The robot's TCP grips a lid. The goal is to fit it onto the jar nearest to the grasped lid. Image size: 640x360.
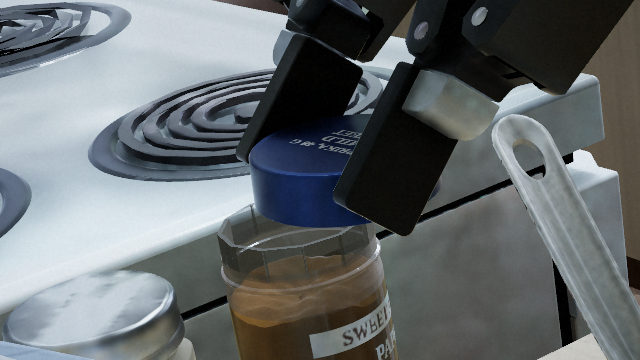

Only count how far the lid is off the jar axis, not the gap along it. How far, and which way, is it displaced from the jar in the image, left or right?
15.5 mm right
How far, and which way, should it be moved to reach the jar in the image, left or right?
15.5 mm left
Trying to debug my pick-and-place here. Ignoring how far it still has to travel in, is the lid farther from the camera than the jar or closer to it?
Closer
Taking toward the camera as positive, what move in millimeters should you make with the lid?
-20.4 mm
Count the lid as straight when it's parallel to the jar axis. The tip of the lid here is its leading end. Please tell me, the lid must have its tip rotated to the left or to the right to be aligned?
To the right.
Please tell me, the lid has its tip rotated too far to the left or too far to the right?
Too far to the left.
